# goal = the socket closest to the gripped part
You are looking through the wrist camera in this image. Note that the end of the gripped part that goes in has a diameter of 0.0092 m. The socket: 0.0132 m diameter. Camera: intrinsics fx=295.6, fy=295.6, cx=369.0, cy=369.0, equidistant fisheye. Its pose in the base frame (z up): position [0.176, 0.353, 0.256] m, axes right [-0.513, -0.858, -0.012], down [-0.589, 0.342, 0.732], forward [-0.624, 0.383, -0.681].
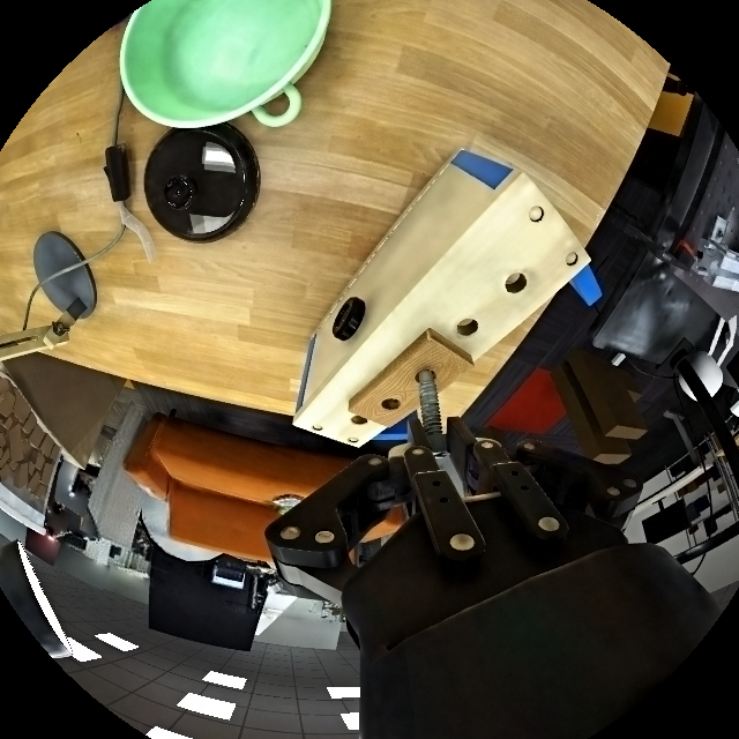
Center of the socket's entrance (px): [425, 377]
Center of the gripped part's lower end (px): [425, 373]
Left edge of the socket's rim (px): [415, 378]
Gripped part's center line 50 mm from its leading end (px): [435, 451]
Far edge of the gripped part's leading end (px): [425, 376]
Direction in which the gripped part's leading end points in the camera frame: [-0.03, -0.87, 0.50]
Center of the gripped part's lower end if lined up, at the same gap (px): [426, 380]
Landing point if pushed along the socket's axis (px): [425, 370]

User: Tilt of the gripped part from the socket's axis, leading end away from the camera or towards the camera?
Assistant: Towards

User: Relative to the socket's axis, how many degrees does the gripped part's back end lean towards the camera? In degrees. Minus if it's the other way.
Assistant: -13.4

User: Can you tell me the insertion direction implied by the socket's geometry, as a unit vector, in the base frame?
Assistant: [0.00, 0.00, -1.00]

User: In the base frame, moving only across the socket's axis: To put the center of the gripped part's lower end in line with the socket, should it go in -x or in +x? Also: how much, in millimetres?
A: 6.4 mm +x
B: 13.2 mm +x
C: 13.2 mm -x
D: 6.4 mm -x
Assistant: D

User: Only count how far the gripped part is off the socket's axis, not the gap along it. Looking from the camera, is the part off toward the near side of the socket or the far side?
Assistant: Near side

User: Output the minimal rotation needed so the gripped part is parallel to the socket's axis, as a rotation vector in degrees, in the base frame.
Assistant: [5, 13, 0]

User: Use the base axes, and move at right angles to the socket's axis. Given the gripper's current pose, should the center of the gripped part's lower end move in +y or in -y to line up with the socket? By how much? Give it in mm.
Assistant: +y, 2.2 mm
